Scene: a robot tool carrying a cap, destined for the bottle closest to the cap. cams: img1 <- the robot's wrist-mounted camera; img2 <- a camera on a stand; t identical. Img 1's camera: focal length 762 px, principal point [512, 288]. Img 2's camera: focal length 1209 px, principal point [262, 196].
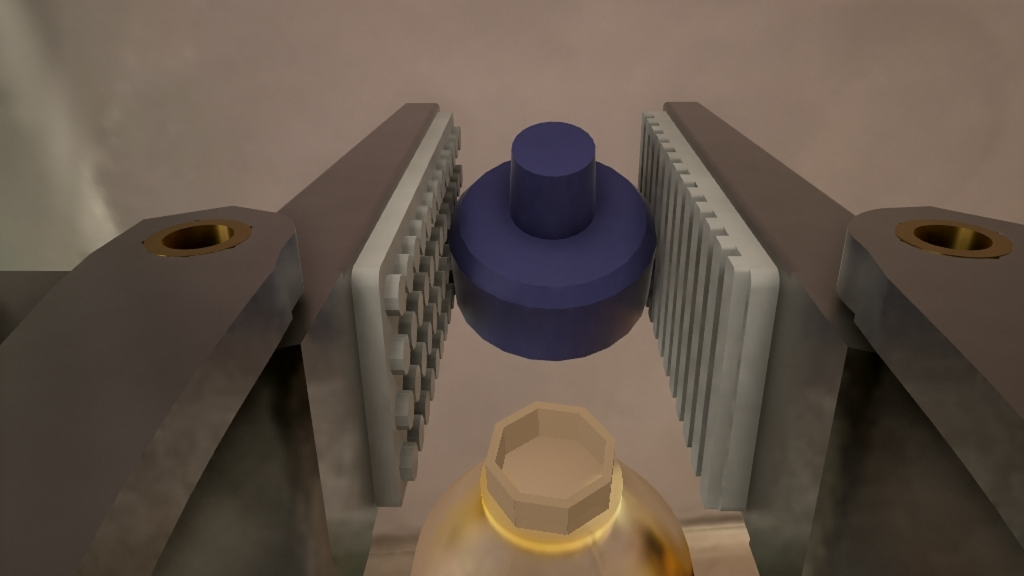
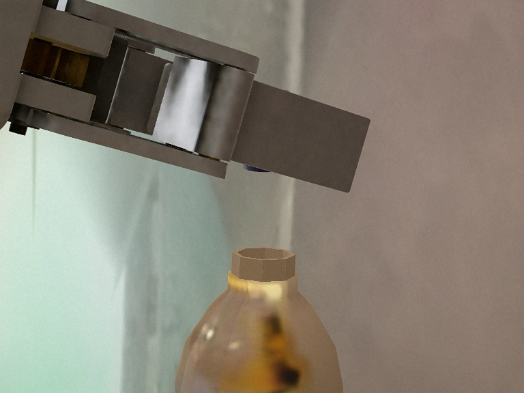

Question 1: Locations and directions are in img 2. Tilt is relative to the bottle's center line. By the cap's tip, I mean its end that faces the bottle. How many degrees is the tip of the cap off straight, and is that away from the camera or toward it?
6°, away from the camera
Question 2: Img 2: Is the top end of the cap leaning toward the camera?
Yes
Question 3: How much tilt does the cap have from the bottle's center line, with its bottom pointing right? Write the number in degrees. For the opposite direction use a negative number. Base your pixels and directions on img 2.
8
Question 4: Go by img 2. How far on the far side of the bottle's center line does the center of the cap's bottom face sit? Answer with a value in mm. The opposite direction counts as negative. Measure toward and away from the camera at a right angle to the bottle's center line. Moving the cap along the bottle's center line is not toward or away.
2.5
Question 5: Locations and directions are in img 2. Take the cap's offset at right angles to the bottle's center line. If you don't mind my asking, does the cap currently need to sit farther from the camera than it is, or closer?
closer
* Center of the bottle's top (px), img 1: [551, 451]
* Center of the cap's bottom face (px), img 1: [550, 280]
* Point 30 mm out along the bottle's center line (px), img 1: [550, 300]
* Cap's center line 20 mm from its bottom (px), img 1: [553, 162]
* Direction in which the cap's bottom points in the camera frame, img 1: [0.03, 0.64, 0.77]
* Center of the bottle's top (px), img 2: [263, 253]
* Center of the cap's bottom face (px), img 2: [281, 162]
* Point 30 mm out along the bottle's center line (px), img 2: [267, 158]
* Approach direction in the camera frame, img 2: [-0.04, 0.99, 0.16]
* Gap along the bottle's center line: 28.8 mm
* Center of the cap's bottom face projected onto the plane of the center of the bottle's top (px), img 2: [278, 252]
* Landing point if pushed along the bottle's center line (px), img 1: [551, 424]
